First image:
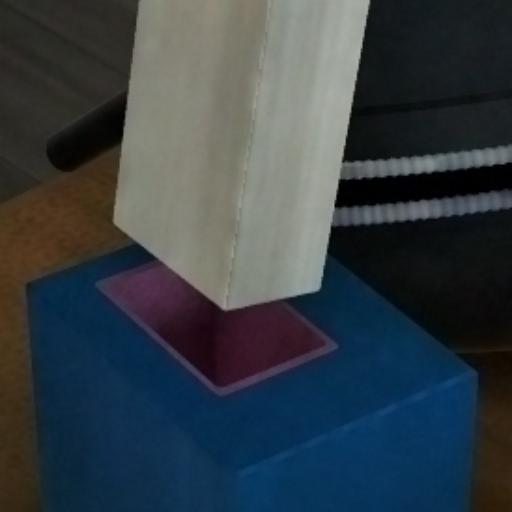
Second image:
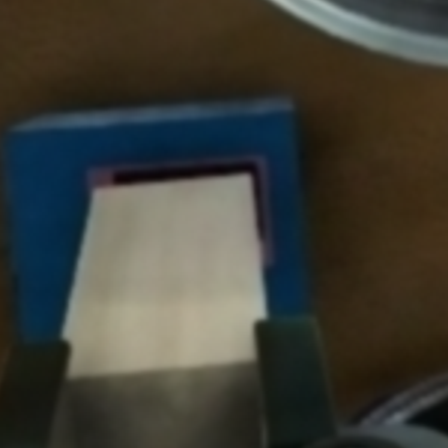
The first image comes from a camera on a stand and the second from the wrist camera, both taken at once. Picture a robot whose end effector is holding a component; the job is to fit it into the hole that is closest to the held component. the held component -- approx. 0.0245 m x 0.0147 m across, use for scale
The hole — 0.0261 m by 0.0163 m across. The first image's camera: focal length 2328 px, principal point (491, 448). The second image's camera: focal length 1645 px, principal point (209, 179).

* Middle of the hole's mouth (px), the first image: (215, 315)
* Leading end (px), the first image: (215, 258)
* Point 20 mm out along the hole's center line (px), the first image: (213, 179)
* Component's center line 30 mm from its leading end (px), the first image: (248, 30)
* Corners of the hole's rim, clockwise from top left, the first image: (104, 286), (211, 246), (328, 344), (219, 389)
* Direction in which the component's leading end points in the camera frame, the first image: [-0.19, 0.85, 0.50]
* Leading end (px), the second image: (177, 225)
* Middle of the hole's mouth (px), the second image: (180, 217)
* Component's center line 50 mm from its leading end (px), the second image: (171, 345)
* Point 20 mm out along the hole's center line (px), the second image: (172, 233)
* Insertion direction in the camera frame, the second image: [0.04, -0.10, 0.99]
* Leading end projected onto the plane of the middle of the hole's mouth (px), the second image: (180, 218)
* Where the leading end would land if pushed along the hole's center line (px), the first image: (216, 314)
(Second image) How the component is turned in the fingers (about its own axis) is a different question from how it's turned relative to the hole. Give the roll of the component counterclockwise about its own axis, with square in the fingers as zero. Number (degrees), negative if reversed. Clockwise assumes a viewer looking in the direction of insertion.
0.7
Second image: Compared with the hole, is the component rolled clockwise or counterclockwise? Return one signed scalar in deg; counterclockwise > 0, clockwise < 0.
0.9
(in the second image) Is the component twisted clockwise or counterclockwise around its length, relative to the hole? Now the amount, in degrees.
Counterclockwise, 0.9°
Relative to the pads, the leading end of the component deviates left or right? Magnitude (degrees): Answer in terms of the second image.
Right, 0.2°
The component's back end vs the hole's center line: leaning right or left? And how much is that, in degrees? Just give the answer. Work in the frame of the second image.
Right, 2.4°
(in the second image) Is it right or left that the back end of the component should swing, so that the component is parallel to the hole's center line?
Left
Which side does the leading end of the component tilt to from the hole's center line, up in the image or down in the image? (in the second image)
Up
